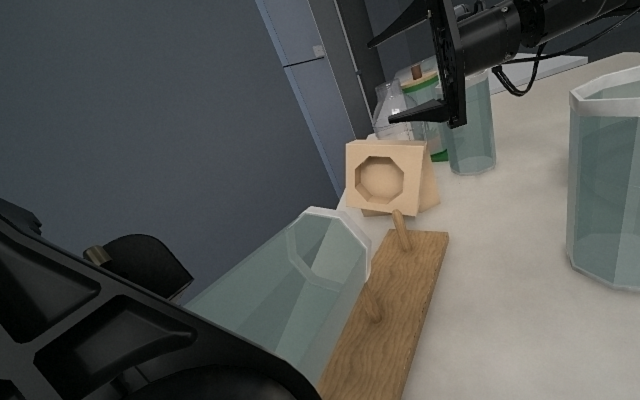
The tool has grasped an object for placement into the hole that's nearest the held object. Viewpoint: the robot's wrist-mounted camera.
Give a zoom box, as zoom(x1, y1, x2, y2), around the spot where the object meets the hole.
zoom(210, 110, 460, 360)
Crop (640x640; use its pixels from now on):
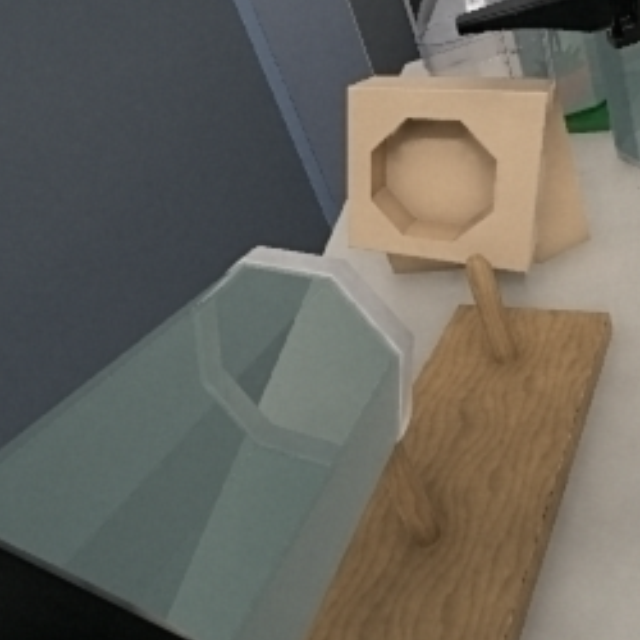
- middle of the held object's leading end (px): [304, 352]
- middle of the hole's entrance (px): [429, 181]
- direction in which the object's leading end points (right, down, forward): [0.45, -0.35, 0.82]
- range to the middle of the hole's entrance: 40.4 cm
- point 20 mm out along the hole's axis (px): [422, 189]

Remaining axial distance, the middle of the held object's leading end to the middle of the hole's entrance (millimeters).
Can't tell exactly at this size: roughly 188 to 230 mm. A closer look would help.
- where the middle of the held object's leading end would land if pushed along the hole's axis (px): [439, 189]
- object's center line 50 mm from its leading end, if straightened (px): [233, 438]

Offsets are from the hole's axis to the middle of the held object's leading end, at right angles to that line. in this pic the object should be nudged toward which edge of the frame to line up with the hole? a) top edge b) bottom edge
a

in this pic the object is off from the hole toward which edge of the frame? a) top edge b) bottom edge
b

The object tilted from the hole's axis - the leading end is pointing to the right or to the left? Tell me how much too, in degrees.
0°

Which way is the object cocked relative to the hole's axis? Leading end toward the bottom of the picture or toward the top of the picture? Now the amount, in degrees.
up, 1°

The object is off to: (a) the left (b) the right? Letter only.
b

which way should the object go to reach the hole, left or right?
left
